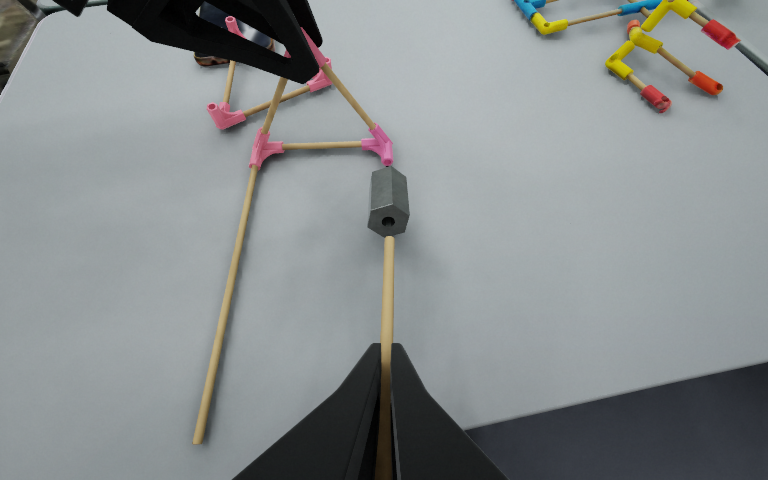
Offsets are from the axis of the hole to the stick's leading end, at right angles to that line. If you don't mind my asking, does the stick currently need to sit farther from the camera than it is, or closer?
farther
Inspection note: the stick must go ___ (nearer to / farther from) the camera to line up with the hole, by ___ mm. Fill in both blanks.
Farther from, 3.1 mm
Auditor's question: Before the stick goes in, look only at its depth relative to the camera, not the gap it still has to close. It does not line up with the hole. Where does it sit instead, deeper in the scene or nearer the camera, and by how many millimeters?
Nearer the camera, 3.1 mm
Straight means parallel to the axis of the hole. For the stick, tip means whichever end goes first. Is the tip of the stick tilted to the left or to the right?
The tip is tilted to the right.
